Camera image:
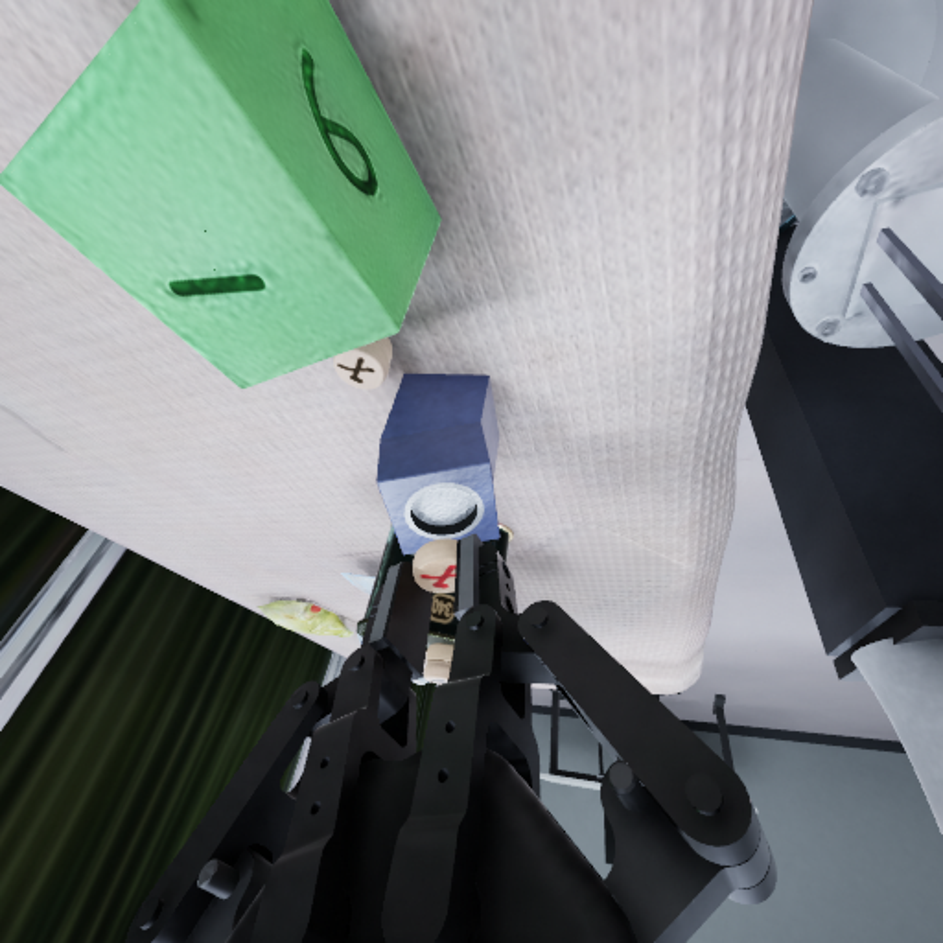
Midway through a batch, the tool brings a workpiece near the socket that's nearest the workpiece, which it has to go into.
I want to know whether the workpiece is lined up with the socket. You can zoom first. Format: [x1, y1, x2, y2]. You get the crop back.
[330, 440, 520, 630]
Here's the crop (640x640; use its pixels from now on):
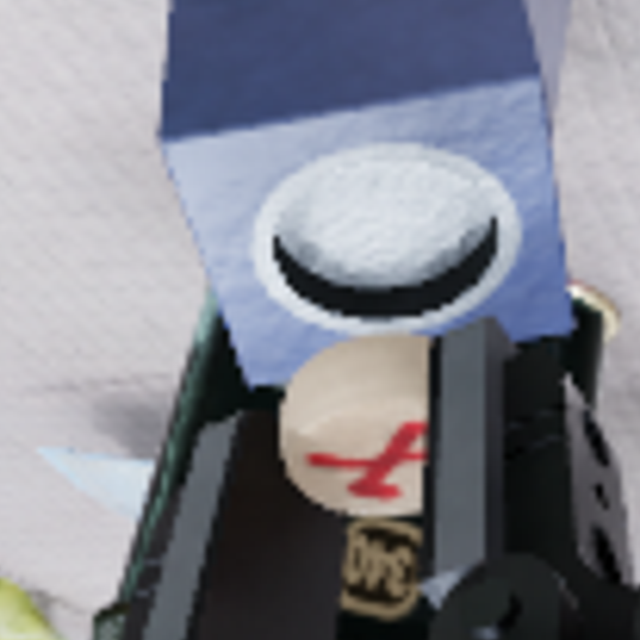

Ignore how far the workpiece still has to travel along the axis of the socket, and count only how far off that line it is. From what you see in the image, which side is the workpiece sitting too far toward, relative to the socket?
The left

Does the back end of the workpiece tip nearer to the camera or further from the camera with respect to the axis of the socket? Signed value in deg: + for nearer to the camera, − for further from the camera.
-3.0

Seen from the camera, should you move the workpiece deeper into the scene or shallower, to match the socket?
Shallower

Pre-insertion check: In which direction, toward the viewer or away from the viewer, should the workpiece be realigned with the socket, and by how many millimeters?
Toward the viewer, 3.4 mm

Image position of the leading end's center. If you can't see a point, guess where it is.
(386, 389)

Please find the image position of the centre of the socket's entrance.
(387, 244)

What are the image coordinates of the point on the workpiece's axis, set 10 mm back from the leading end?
(391, 463)

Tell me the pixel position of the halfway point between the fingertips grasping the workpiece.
(385, 468)

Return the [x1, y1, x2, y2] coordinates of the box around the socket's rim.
[272, 160, 498, 321]

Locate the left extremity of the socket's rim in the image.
(273, 255)

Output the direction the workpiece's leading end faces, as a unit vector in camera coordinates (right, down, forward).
[-0.11, -0.68, 0.73]

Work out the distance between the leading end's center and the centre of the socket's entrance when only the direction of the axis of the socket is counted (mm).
20.3 mm

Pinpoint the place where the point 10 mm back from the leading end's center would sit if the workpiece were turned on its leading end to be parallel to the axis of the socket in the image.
(391, 460)

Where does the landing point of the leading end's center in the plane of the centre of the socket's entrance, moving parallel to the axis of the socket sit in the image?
(376, 265)

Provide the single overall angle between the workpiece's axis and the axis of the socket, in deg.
3.0 degrees
